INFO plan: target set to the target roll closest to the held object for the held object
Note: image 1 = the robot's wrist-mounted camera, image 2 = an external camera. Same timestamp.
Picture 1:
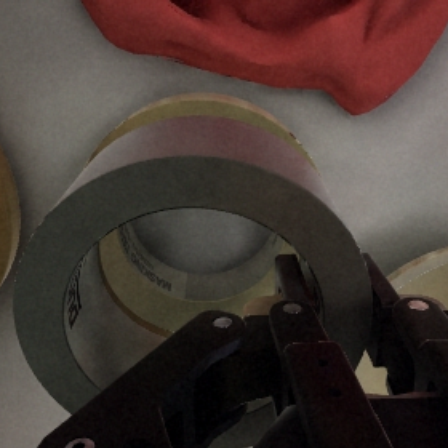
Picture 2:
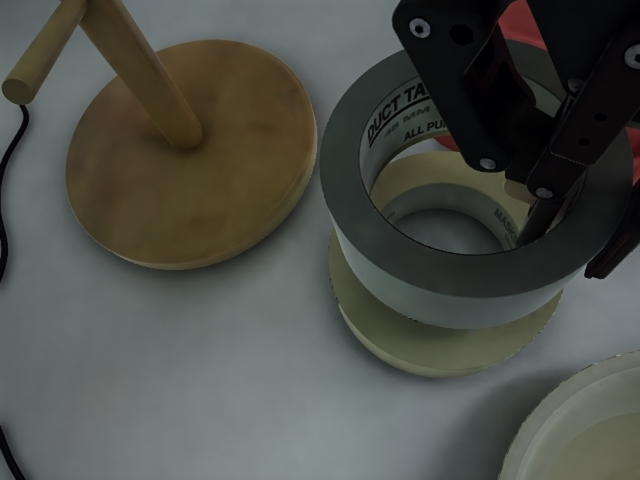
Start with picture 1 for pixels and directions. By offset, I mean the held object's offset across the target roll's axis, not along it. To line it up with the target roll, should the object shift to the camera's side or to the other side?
the other side
